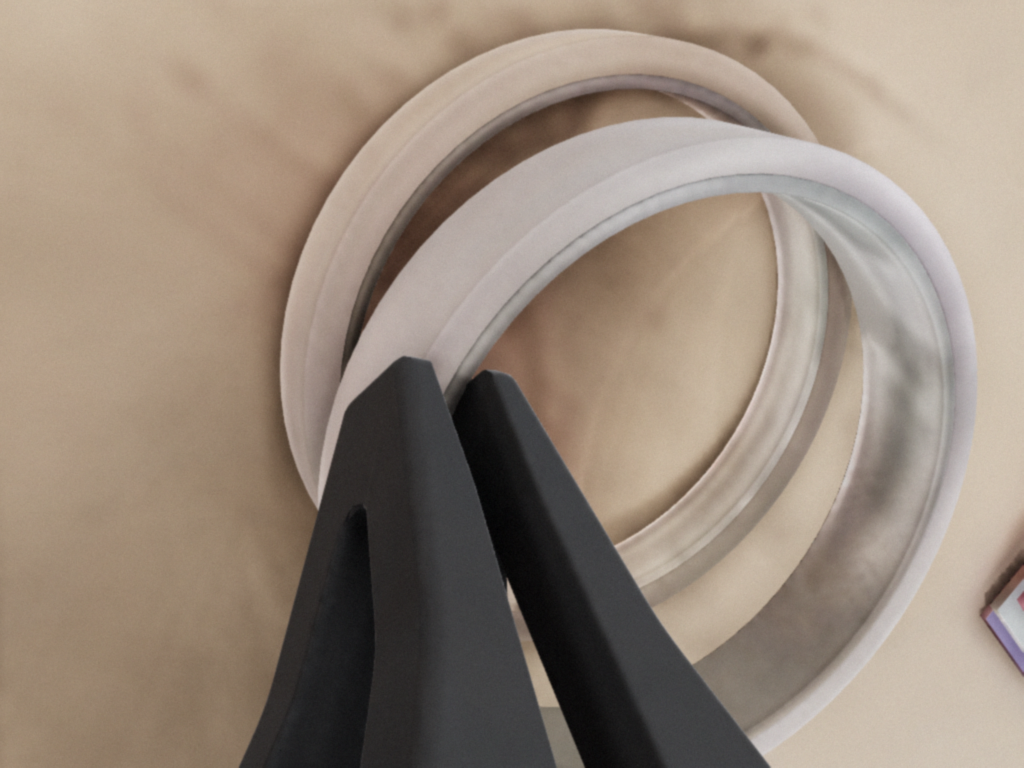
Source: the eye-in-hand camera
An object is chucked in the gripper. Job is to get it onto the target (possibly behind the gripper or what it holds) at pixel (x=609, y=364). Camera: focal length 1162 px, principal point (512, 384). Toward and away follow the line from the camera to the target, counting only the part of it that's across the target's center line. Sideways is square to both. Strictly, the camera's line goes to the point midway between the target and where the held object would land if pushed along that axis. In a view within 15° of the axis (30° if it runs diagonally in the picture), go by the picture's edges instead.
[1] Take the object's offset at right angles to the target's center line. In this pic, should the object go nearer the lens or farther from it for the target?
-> Nearer

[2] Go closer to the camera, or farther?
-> Closer.

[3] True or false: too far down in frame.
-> True

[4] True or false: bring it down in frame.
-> False
